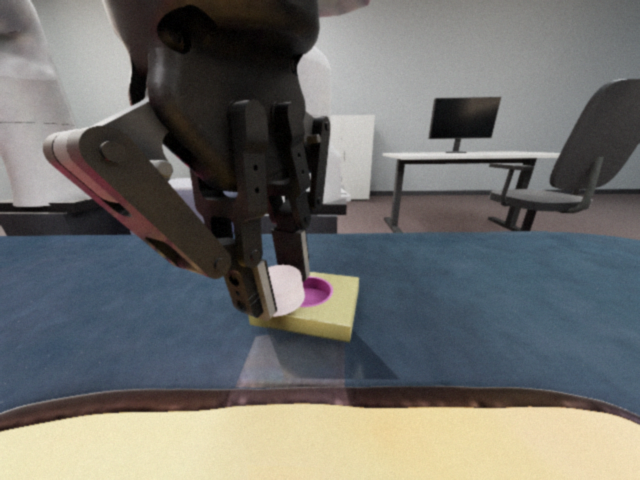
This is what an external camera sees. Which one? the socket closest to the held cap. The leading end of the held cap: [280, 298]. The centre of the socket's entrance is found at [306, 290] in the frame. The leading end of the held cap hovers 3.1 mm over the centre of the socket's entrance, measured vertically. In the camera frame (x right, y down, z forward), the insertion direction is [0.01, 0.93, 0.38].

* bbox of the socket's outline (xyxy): [282, 277, 330, 305]
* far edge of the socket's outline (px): [304, 277]
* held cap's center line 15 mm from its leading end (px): [276, 280]
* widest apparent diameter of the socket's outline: 48 px
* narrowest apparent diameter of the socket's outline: 28 px
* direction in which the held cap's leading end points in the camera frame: [0.10, 0.89, 0.44]
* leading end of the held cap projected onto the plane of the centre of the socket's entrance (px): [281, 302]
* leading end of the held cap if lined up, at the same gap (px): [306, 286]
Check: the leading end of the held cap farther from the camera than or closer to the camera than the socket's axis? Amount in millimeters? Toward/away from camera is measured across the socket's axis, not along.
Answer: closer, 12 mm
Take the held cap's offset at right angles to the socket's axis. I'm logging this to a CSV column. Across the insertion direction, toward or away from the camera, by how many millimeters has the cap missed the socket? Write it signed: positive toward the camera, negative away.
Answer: 12
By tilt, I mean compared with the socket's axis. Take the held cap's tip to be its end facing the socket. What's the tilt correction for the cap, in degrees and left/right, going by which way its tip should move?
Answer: 5° left
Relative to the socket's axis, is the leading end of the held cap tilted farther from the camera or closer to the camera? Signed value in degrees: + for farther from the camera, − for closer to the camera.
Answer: 3
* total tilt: 6°
